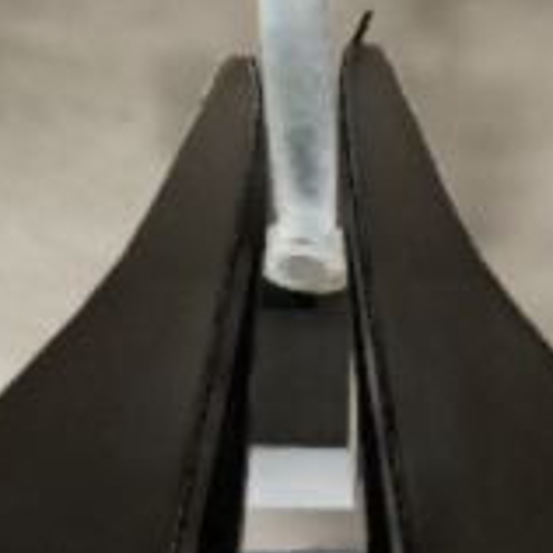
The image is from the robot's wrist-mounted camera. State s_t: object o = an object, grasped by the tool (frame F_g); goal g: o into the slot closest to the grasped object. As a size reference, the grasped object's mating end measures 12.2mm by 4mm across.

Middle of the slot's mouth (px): (266, 293)
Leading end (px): (308, 280)
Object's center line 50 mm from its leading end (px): (295, 29)
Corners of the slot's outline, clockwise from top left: (218, 276), (317, 278), (315, 309), (214, 306)
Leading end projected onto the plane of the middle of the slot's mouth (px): (310, 291)
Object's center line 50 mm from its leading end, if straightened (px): (278, 50)

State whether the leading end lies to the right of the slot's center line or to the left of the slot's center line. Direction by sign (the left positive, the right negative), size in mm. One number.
-5.8

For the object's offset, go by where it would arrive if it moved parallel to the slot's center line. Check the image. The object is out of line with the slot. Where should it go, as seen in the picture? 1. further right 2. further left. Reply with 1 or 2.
2

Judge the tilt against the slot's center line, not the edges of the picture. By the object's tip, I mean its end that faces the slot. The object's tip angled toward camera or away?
toward

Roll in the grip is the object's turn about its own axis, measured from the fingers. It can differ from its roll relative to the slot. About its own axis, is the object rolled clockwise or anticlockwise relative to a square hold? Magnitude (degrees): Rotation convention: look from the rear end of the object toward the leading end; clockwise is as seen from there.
Clockwise, 9°

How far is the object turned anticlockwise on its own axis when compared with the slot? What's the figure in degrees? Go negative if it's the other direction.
-7

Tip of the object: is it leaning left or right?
Left.

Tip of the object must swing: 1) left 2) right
2
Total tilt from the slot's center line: 4°
